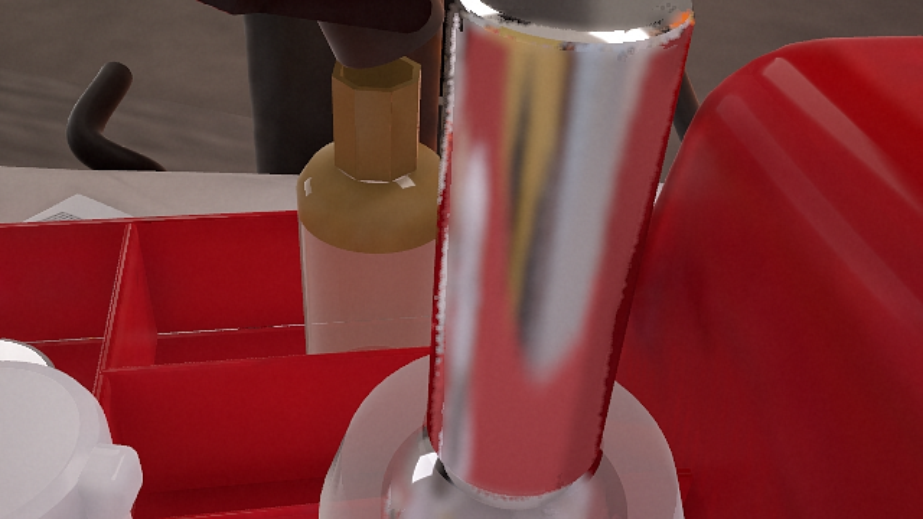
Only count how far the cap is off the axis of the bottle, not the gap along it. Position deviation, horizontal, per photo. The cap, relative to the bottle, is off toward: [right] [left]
Right
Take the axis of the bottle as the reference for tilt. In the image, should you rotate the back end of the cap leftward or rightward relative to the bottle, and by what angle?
Rightward, 23.8°
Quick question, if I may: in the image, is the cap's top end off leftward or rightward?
It is off 23.8° leftward.
